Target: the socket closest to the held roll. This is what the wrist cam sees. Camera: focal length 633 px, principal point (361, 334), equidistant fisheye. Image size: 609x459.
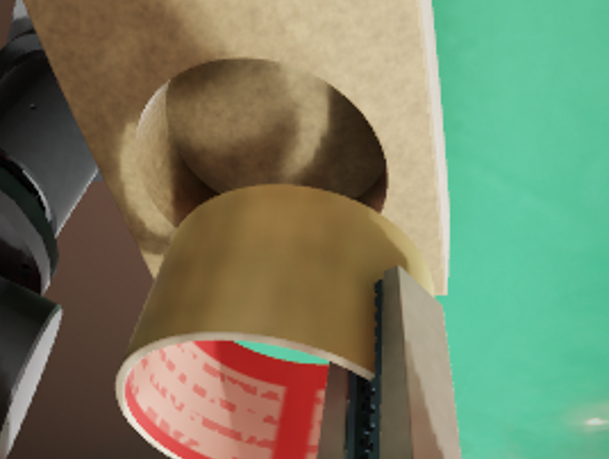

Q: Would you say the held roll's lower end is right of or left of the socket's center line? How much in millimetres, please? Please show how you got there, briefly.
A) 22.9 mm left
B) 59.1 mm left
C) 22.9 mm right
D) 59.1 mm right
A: Leading end at (298, 289), socket at (257, 174)
Gap along the axis ≈ 31.5 mm
Pushed straight in, it lands at (315, 221)
Its miss has a component of 69.9 px right
Scale that way ≈ 3.05 px/mm
Offset = 69.9 / 3.05 = 22.9 mm
So: C
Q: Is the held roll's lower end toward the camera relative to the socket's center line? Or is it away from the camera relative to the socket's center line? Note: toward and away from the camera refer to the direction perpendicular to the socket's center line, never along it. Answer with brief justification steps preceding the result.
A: Leading end at (298, 289), socket at (257, 174)
Gap along the axis ≈ 31.5 mm
Pushed straight in, it lands at (315, 221)
Its miss has a component of 26.9 px away from the camera
Scale that way ≈ 2.31 px/mm
Offset = 26.9 / 2.31 = 11.6 mm
So: away
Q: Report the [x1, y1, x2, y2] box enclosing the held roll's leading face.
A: [169, 183, 433, 367]
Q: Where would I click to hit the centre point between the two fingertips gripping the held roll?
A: (391, 308)
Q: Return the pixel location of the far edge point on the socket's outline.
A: (234, 260)
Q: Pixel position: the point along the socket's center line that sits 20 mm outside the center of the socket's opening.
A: (241, 214)
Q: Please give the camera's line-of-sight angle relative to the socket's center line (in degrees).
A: 40
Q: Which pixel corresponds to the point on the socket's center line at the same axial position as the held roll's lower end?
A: (231, 240)
